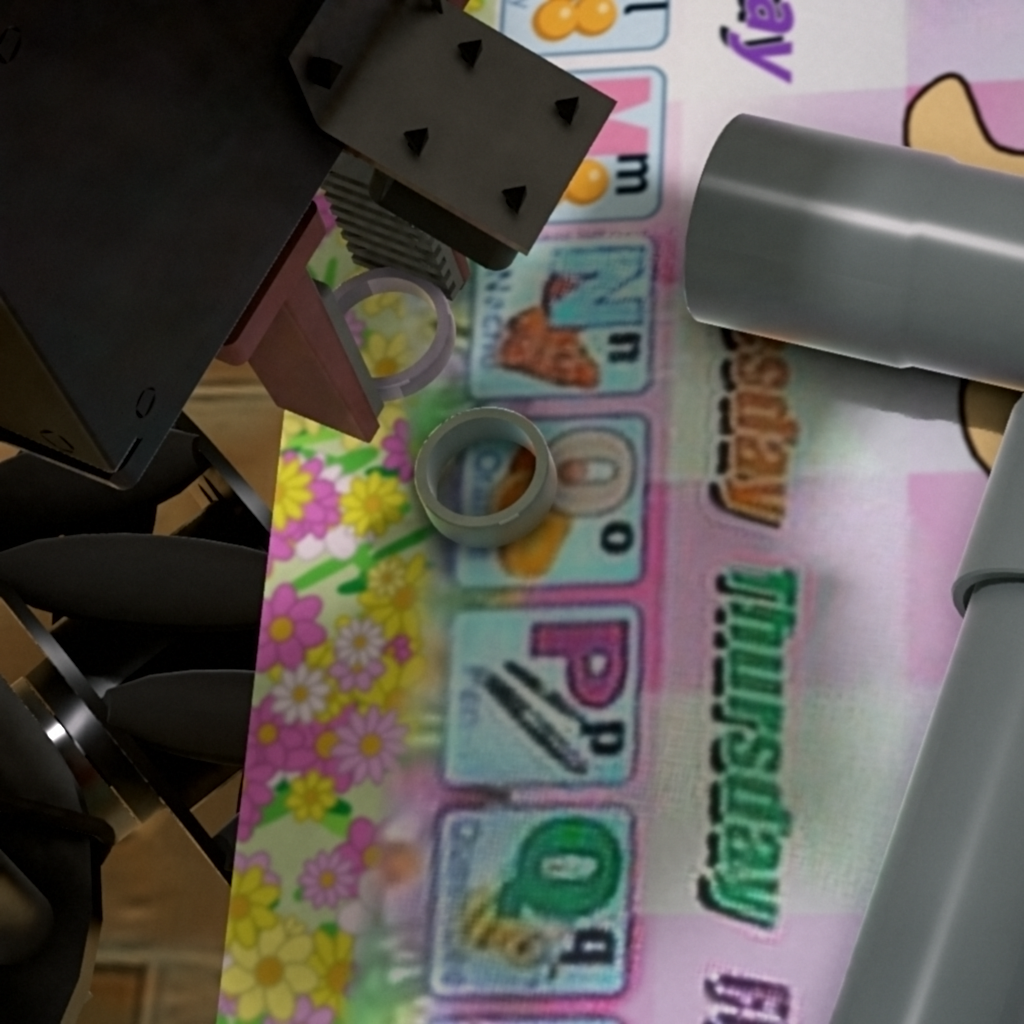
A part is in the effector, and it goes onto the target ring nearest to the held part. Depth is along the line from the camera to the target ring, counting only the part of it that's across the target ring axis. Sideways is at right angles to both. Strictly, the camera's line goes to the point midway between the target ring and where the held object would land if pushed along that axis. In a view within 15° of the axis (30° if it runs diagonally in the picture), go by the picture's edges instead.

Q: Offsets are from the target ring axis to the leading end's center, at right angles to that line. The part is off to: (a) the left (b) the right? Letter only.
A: a
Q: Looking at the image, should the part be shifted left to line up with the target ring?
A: No
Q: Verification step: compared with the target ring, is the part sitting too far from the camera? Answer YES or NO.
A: YES
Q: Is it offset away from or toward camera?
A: Away
